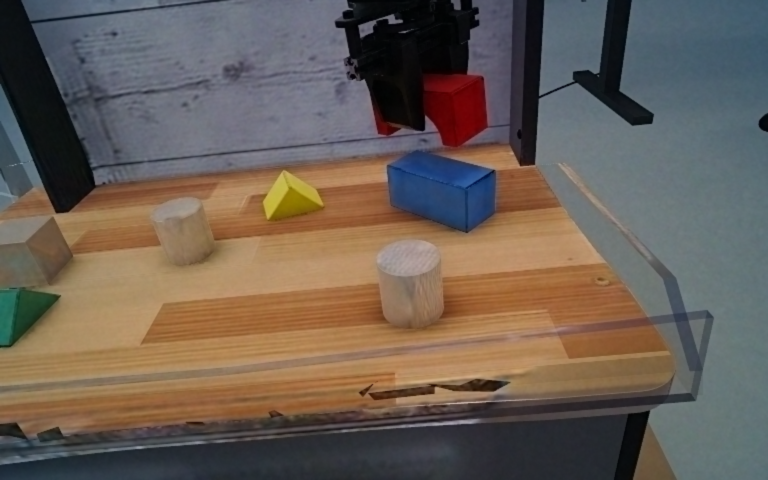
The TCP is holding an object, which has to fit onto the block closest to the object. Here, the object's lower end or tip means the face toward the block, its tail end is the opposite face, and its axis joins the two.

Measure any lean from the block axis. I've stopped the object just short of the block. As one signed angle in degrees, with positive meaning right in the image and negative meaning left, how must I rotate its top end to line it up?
5°
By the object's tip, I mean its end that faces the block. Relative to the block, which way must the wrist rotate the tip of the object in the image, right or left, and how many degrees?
Left, 5 degrees
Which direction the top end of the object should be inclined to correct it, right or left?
It should be inclined to the right.
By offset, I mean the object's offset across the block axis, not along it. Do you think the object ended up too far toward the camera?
No
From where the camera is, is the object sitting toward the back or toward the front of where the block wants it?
back
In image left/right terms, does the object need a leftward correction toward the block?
No
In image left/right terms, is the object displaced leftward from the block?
Yes
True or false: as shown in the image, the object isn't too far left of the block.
False
